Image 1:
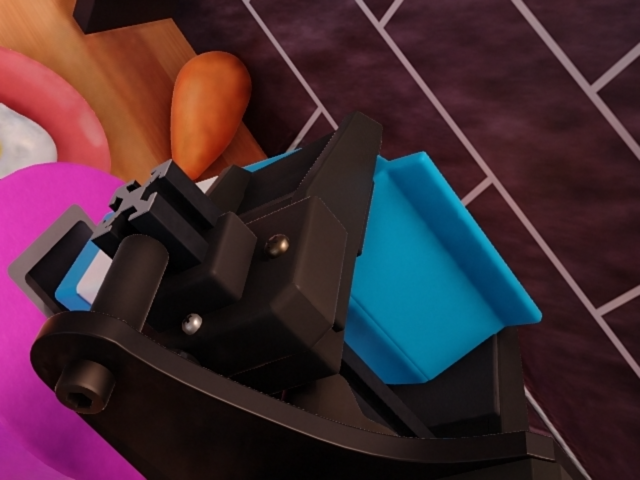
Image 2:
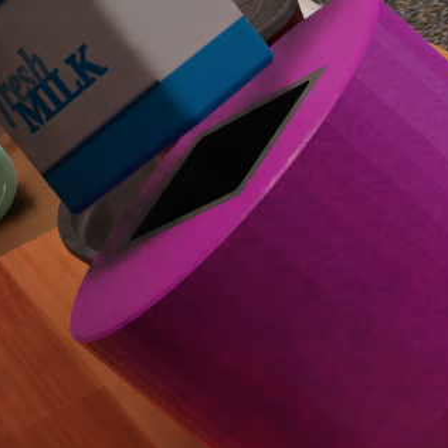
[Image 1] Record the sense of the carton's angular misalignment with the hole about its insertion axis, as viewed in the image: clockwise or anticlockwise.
anticlockwise
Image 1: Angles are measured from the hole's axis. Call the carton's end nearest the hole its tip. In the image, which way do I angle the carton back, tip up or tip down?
Tip down
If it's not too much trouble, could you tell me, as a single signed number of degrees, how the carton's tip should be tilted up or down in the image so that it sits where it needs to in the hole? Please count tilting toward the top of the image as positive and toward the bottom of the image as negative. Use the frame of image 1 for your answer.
-9°
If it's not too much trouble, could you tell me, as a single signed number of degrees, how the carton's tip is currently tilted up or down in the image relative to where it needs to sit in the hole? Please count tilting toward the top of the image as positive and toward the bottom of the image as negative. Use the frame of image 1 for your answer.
+9°
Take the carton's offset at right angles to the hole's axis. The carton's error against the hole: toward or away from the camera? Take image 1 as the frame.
Away
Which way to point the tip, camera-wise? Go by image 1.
Toward the camera.
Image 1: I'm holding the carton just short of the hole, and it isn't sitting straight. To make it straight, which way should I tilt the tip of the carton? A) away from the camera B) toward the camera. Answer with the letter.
B
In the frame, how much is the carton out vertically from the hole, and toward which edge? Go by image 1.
1.8 mm, toward the bottom edge
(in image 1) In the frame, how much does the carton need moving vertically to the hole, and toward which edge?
1.8 mm, toward the top edge
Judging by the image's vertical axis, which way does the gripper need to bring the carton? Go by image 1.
Up
